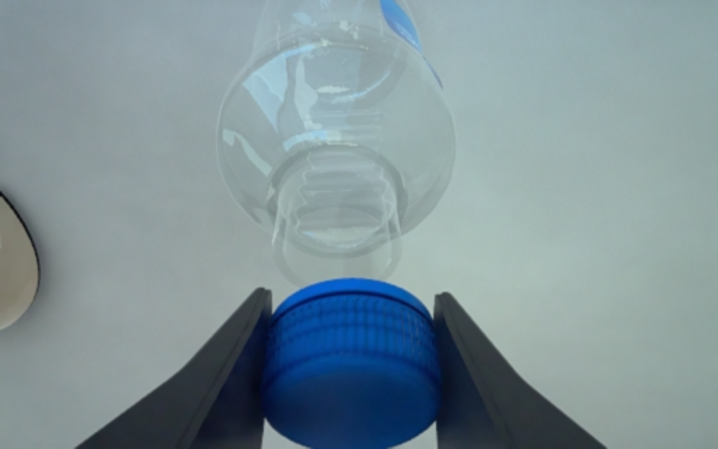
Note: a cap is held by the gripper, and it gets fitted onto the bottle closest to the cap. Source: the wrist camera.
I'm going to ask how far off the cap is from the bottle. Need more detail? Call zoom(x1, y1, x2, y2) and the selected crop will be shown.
zoom(200, 49, 600, 449)
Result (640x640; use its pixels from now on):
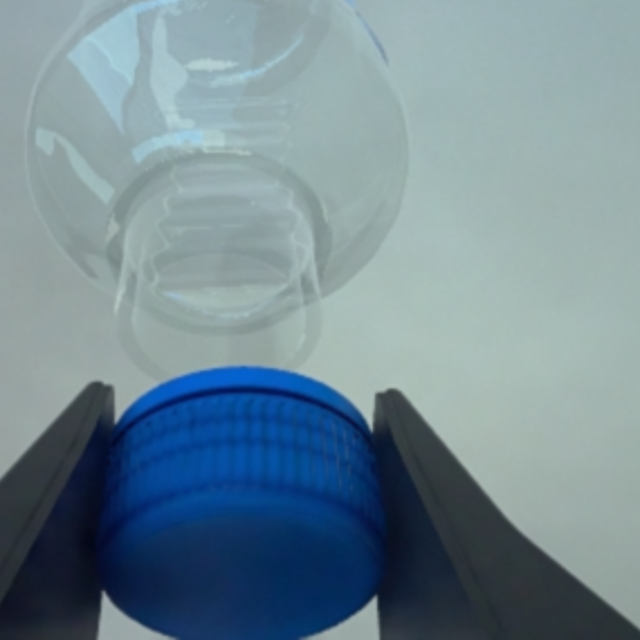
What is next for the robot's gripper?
Tilt the cap's rear end 3° nearer to the camera, pivoting on its leading end. Move the cap 0.0026 m to the left and 0.0092 m nearer to the camera. Then push it straight on.
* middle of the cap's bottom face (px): (241, 456)
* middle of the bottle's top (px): (218, 325)
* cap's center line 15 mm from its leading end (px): (243, 571)
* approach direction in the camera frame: [-0.03, -0.61, 0.79]
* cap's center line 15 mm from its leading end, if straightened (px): (244, 568)
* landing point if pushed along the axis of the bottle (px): (239, 376)
